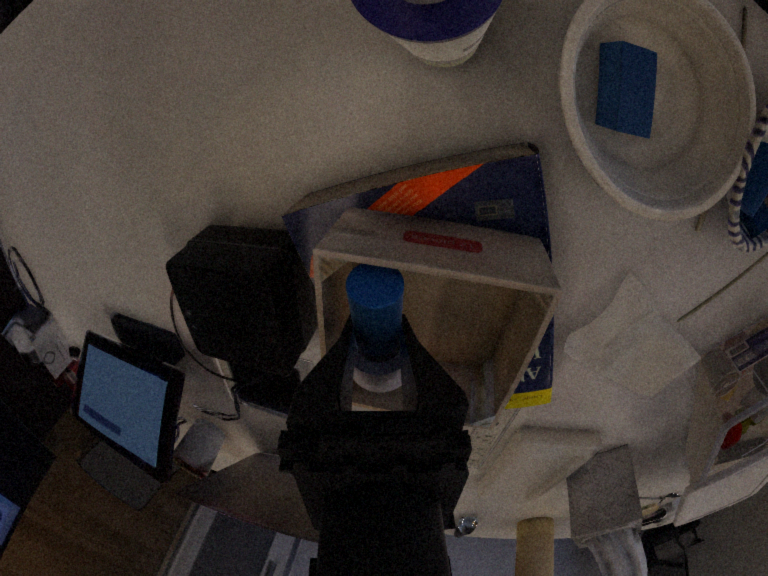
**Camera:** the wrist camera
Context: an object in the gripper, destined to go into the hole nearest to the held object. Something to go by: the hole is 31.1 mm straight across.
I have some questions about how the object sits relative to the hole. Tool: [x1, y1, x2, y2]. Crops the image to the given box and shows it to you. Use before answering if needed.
[300, 250, 450, 400]
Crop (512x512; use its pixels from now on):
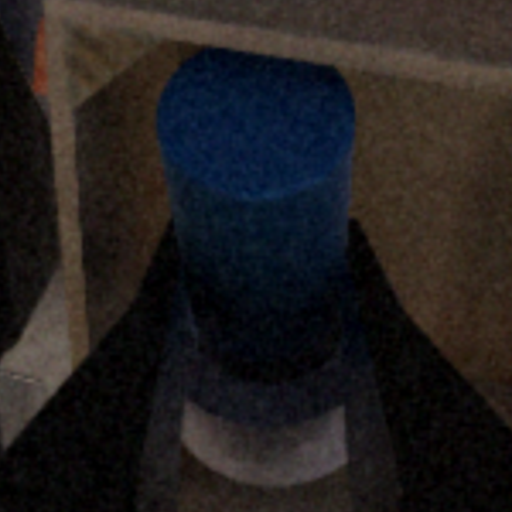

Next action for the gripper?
Shift the object 1.6 mm closer to the camera. Then push it straight in.

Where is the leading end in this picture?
[266, 292]

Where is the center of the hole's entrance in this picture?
[269, 310]

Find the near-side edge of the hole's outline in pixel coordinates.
[275, 383]

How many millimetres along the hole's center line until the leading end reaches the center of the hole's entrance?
4.3 mm

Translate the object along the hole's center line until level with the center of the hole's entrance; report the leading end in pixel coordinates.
[266, 302]

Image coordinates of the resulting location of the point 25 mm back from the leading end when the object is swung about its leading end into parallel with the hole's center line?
[260, 225]
